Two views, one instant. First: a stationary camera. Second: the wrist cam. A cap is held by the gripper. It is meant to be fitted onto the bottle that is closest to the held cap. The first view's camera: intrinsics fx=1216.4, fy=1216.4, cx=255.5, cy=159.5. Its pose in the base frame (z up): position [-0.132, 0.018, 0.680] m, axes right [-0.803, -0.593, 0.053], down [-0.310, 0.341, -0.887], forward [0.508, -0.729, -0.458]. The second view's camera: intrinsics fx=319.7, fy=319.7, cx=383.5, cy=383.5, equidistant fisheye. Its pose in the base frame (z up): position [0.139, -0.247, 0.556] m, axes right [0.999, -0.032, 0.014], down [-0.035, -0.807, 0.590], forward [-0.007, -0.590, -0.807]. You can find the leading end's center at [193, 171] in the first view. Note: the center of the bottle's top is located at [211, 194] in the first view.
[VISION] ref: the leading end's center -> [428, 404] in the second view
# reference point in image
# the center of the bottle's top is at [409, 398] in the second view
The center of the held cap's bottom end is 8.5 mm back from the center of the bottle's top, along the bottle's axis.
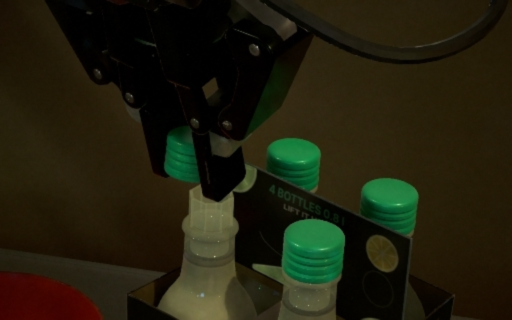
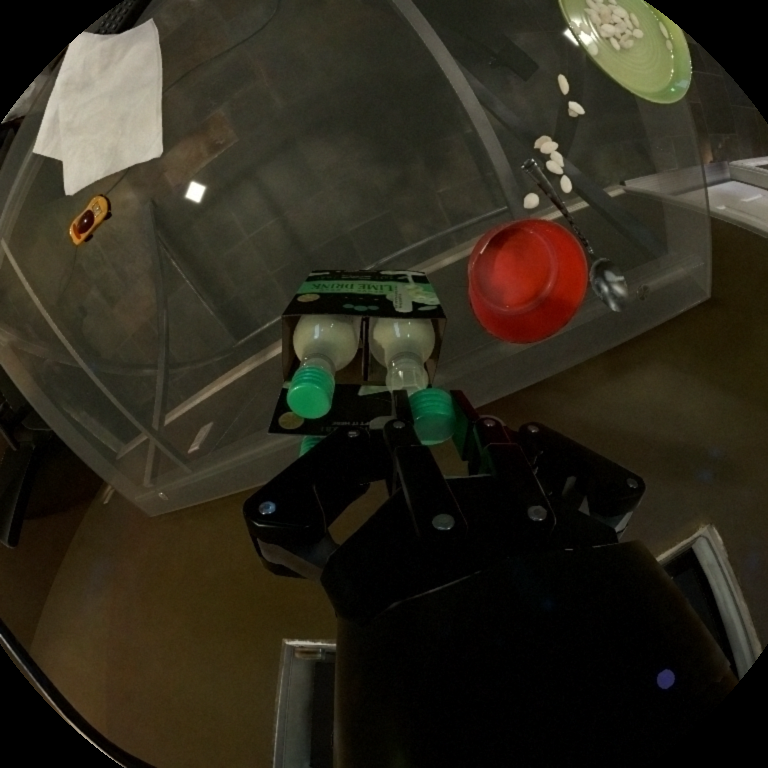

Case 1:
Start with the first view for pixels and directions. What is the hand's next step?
Swing the cap's back end 4 degrees left and 5 degrees closer to the camera, pivoting on its leading end. Move the cap 0.86 cm right and 0.42 cm closer to the camera. Then slide it straight on.
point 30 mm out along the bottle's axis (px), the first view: [214, 133]
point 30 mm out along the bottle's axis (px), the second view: [413, 437]
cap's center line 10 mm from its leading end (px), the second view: [430, 419]
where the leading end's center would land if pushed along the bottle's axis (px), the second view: [426, 395]
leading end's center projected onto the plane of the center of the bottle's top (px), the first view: [192, 188]
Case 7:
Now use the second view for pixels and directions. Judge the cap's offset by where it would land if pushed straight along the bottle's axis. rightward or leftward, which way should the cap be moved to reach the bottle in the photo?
leftward
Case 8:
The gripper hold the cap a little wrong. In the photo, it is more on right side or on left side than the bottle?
Right side
